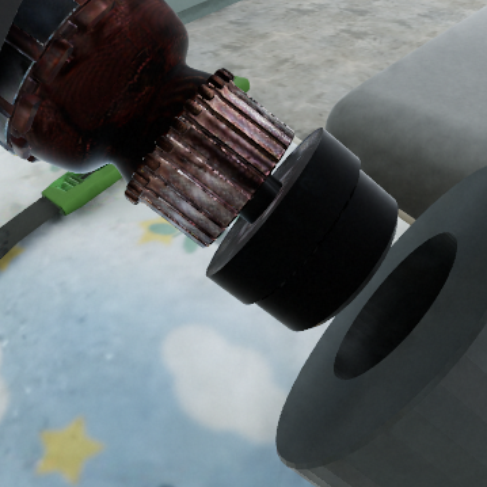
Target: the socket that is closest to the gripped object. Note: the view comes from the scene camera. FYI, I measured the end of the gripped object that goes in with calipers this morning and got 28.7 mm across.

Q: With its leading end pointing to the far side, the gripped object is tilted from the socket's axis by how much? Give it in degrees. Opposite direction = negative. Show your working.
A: Leading end at [345, 267]
50 mm back along its center line: [92, 72]
If it were straight, that would be at [106, 82]
The difference has a component of 19.9 px to the near side
At about 2.55 px/mm, that's 19.9 / 2.55 = 7.8 mm
Its rear end leans asin(7.8 / 50) = 9° that way, so its leading end points to the far side
Final answer: 9
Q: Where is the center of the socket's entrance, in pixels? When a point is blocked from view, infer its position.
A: [393, 304]
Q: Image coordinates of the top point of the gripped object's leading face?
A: [396, 202]
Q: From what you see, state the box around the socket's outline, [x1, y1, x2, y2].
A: [333, 232, 457, 379]
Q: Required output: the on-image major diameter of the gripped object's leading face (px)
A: 166 px
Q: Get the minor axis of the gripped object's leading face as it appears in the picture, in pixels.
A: 54 px
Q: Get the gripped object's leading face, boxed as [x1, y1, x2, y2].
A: [292, 201, 404, 336]
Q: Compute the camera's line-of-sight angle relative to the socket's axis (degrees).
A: 73 deg
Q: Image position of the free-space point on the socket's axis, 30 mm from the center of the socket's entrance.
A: [248, 187]
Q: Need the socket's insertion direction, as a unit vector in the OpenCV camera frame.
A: [0.78, 0.62, -0.07]
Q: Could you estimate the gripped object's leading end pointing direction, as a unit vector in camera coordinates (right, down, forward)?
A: [0.79, 0.60, 0.08]
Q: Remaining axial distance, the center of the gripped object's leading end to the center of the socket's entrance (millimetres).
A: 10.1 mm
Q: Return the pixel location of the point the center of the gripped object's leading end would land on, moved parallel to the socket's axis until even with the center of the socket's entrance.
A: [392, 305]
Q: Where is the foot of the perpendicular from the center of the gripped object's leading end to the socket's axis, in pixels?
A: [346, 265]
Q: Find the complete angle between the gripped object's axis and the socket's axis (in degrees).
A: 9 deg
